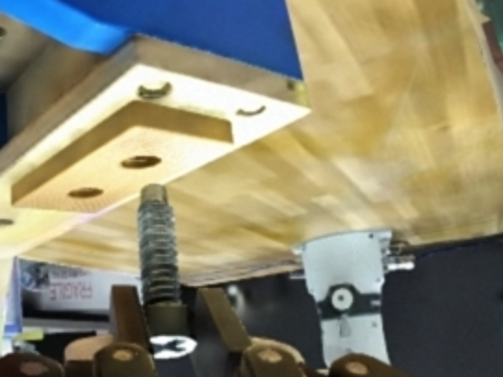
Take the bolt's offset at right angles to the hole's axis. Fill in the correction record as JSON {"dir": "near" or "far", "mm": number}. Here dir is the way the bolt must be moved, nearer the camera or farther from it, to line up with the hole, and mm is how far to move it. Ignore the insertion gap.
{"dir": "far", "mm": 9.9}
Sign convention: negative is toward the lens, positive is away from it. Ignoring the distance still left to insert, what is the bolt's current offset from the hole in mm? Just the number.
-9.9
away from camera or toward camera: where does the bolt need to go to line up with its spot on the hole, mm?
away from camera, 9.9 mm
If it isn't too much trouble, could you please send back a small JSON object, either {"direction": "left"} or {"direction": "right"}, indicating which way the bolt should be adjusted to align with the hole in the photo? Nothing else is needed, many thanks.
{"direction": "left"}
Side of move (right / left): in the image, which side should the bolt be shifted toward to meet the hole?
Left
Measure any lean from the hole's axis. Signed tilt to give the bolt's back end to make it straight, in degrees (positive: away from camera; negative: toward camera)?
+16°
